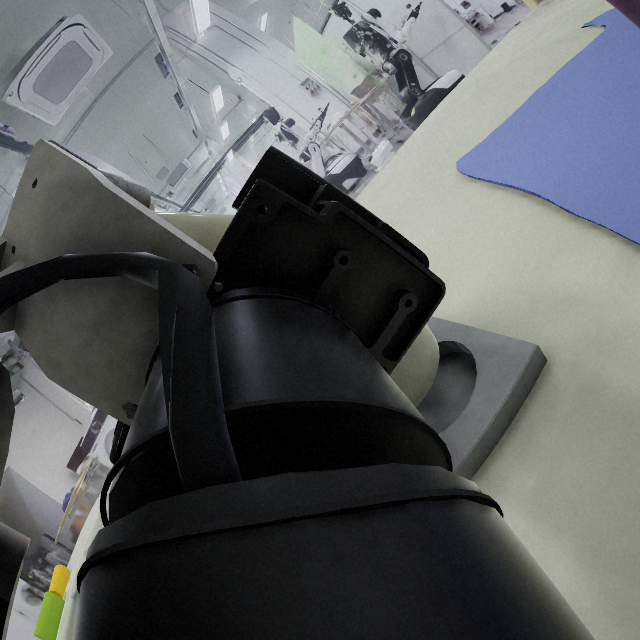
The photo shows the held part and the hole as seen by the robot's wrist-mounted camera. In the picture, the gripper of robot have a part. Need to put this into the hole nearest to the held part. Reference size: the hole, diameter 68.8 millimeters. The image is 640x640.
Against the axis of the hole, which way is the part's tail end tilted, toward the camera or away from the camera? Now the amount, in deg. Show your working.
Leading end at (405, 374)
10 mm back along its center line: (393, 368)
If it were straight, that would be at (395, 366)
The difference has a component of 0.9 px away from the camera
At about 0.92 px/mm, that's 0.9 / 0.92 = 1.0 mm
Its tail end leans asin(1.0 / 10) = 6° that way, so its leading end points toward the camera
=> away, 6°
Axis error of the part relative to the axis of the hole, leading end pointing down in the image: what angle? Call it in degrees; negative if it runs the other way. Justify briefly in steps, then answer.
Leading end at (405, 374)
10 mm back along its center line: (393, 368)
If it were straight, that would be at (395, 366)
The difference has a component of 2.5 px down in the image
At about 1.64 px/mm, that's 2.5 / 1.64 = 1.5 mm
Its tail end leans asin(1.5 / 10) = 9° that way, so its leading end points up in the image
=> -9
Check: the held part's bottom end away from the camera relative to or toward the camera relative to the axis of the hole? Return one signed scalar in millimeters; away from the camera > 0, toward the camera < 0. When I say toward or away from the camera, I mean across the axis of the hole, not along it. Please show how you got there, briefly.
Leading end at (405, 374), hole at (427, 388)
Gap along the axis ≈ 9.9 mm
Pushed straight in, it lands at (414, 382)
Its miss has a component of 13.5 px away from the camera
Scale that way ≈ 1.02 px/mm
Offset = 13.5 / 1.02 = 13.2 mm
=> +13.2
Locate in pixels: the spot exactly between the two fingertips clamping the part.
(247, 288)
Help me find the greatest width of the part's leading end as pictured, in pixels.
98 px
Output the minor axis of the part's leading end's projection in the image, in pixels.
51 px
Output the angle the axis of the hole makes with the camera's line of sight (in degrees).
48°
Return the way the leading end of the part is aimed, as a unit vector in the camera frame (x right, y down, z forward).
[0.86, 0.46, 0.23]
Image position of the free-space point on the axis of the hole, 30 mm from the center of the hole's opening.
(396, 363)
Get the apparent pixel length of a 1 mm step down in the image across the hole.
1.6
